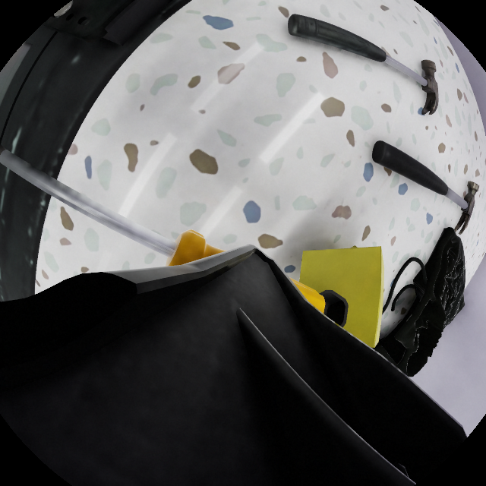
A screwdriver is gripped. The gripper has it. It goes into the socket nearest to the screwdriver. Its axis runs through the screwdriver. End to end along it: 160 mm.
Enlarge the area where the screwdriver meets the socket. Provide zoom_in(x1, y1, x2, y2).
zoom_in(280, 260, 380, 360)
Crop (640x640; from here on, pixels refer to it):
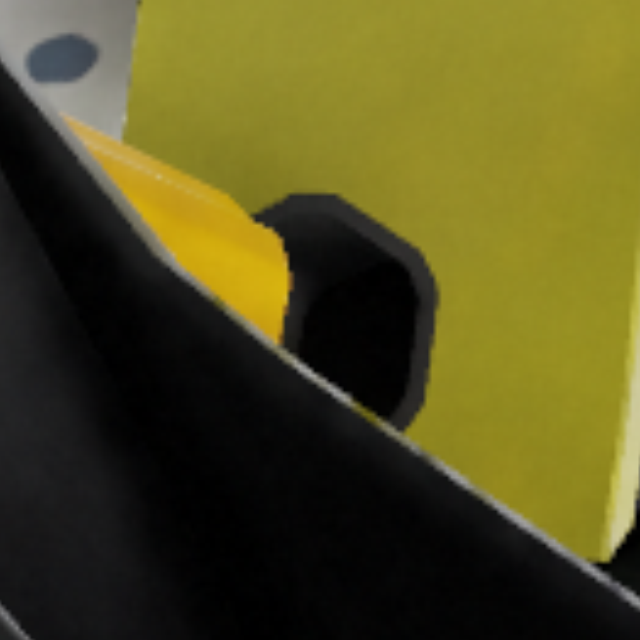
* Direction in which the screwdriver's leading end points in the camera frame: [0.80, 0.43, 0.43]
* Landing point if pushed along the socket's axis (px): (275, 332)
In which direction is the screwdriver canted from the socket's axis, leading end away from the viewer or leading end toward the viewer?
Toward
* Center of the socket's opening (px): (297, 337)
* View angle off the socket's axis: 17 degrees
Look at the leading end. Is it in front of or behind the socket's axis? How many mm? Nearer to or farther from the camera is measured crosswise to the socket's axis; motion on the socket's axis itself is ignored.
2 mm behind
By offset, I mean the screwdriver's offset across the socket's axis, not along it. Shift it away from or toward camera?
Toward
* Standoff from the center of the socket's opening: 18 mm
